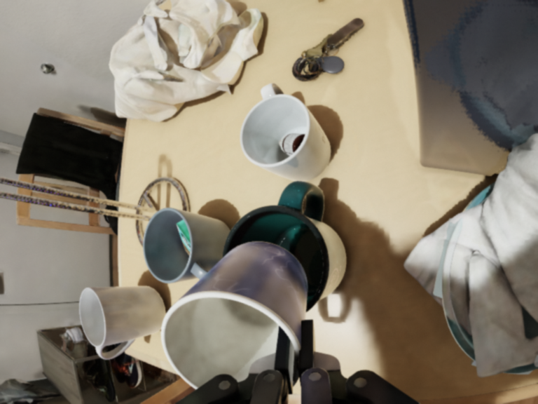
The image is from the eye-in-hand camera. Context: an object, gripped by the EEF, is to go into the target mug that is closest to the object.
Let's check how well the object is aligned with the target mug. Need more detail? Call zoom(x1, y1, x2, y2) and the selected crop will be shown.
zoom(70, 140, 320, 390)
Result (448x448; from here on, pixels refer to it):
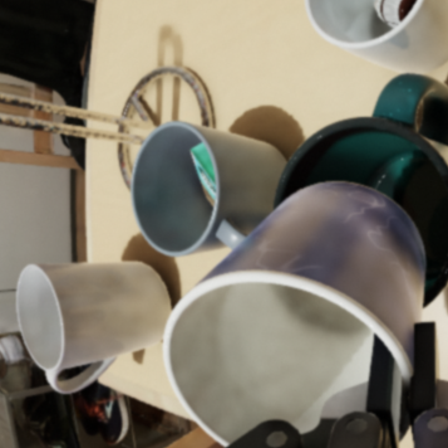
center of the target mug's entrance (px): [358, 222]
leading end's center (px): [342, 260]
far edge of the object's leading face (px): [269, 277]
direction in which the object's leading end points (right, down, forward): [0.17, -0.14, 0.98]
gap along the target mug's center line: 17.3 mm
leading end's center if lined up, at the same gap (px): [340, 224]
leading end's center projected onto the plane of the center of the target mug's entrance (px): [360, 256]
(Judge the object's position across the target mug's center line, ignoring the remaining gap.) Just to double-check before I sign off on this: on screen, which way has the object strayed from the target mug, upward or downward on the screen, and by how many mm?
Downward, 16.3 mm
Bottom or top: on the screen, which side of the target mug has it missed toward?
bottom
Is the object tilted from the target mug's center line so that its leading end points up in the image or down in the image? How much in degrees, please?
up, 20 degrees
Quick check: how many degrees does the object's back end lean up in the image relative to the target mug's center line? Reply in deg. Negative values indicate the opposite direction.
-20
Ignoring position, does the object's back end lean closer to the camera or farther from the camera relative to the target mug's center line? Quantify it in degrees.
closer, 14 degrees
